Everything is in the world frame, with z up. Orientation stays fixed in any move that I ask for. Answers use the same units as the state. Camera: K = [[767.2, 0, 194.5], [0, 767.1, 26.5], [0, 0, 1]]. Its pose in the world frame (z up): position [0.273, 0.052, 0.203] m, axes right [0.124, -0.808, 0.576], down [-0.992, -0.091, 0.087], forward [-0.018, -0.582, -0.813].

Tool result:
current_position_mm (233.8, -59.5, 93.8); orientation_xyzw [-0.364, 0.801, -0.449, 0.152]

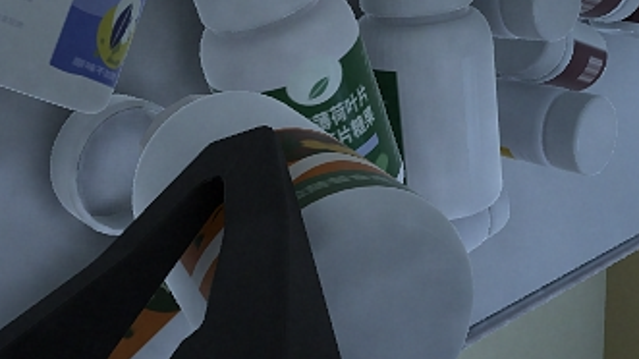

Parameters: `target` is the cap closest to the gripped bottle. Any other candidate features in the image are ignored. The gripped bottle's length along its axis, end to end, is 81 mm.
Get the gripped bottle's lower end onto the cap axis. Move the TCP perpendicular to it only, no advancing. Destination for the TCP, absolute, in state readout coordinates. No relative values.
(223.5, -58.1, 93.8)

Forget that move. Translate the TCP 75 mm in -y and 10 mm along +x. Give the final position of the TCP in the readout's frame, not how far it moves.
(243.8, -134.5, 93.8)
